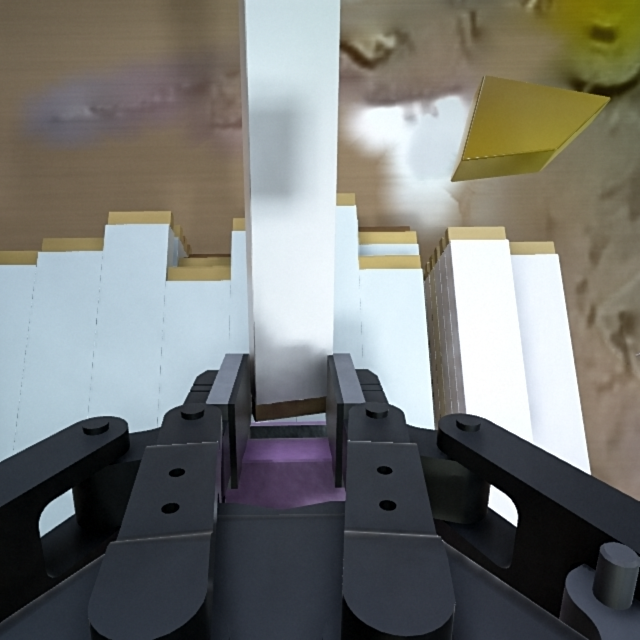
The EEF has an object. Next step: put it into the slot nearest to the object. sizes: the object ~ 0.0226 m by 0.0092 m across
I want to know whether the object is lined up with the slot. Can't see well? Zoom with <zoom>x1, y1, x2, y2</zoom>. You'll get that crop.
<zoom>160, 160, 510, 510</zoom>
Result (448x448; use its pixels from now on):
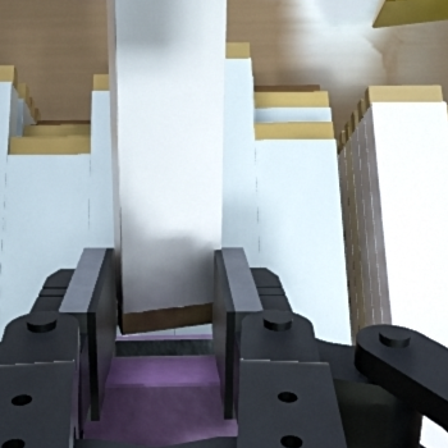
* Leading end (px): (167, 325)
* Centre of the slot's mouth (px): (169, 347)
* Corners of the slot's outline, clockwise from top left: (115, 340), (223, 338), (226, 354), (109, 357)
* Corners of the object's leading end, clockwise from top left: (117, 326), (211, 314), (217, 323), (121, 336)
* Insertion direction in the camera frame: [0.01, 1.00, 0.09]
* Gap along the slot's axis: 5.4 mm
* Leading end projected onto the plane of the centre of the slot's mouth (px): (168, 347)
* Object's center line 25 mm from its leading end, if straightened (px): (166, 218)
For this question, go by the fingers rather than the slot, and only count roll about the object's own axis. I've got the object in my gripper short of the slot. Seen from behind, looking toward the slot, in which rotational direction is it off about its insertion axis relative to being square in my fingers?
Counter-clockwise
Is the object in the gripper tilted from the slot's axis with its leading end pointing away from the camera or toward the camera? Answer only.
Away
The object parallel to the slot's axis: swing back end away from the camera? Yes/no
Yes
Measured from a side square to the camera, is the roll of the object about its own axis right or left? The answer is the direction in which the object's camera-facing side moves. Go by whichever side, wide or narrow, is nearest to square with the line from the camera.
Right
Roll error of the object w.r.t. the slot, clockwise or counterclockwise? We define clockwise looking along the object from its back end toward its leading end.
Counterclockwise
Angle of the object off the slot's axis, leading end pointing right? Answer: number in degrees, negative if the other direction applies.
-0.6
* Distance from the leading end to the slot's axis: 0.2 mm
